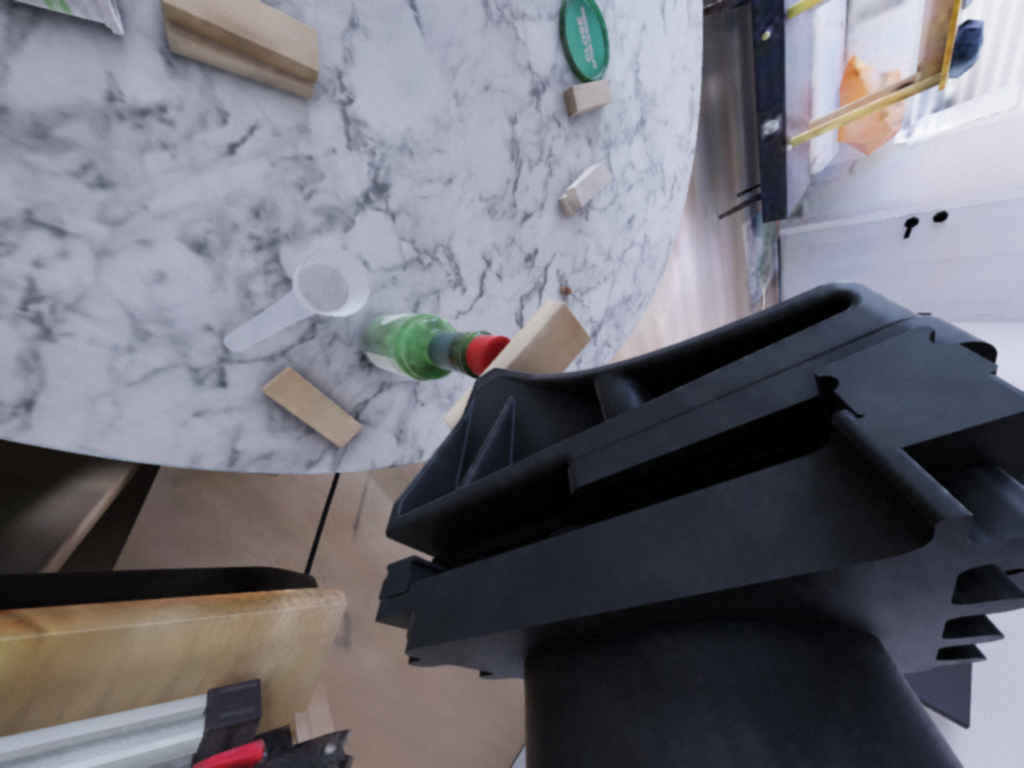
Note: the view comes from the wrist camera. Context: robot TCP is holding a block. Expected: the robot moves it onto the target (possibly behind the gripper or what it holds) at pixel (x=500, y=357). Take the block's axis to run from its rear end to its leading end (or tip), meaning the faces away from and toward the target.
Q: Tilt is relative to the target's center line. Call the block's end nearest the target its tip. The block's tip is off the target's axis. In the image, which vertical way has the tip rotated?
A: Up

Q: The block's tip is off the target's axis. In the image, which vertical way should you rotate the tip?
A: Down

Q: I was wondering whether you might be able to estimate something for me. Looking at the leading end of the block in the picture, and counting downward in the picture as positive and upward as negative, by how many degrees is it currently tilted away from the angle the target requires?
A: -10°

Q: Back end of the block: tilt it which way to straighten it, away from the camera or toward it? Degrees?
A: Away from the camera, 11°

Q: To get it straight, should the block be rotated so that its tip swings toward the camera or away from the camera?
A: Toward the camera

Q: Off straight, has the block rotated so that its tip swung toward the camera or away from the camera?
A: Away from the camera

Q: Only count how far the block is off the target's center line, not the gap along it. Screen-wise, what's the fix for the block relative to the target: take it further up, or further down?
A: Take it further up on the screen.

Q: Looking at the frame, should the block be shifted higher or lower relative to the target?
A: Higher

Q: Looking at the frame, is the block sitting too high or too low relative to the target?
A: Too low
